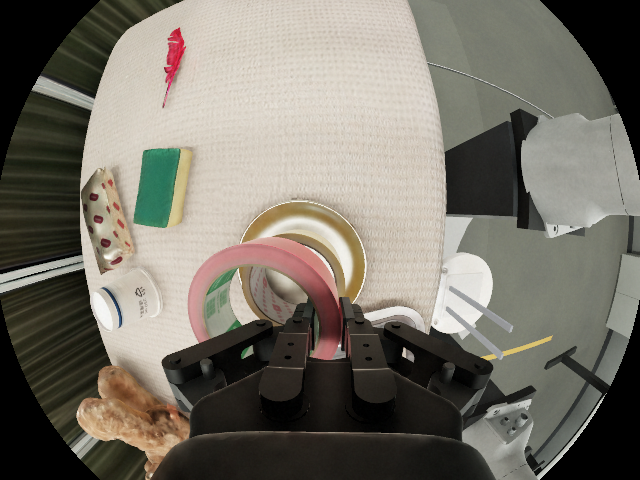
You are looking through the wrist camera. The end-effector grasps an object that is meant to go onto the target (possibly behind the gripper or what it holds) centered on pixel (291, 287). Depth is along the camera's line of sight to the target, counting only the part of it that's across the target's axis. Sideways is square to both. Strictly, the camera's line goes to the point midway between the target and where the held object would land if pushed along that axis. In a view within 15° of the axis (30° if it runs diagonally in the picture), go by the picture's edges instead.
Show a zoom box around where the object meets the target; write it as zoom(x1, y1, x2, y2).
zoom(170, 170, 430, 430)
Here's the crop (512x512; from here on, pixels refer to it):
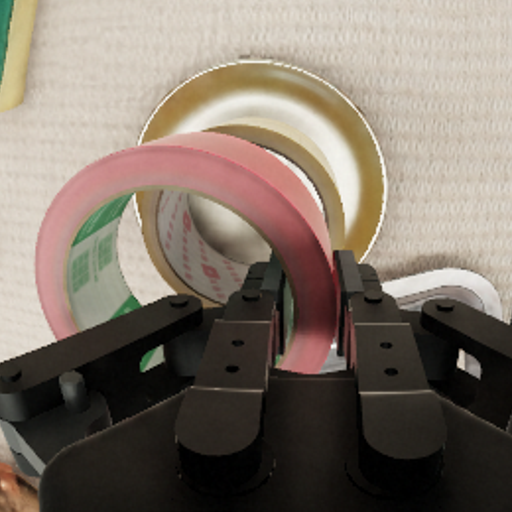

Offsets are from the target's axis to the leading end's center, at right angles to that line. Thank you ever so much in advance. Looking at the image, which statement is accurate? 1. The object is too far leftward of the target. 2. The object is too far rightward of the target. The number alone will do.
1

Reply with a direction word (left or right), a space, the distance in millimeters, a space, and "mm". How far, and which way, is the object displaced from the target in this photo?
left 7 mm

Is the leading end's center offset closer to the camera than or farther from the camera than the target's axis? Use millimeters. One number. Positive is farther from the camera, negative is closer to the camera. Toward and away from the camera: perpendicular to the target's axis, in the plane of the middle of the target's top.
11

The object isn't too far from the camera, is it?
Yes, it is.
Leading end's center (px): (203, 258)
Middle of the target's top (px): (239, 230)
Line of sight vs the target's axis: 21°
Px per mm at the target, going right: 2.3
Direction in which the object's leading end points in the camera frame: [0.03, -0.10, 0.99]
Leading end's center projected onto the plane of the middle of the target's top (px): (213, 241)
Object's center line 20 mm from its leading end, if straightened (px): (190, 278)
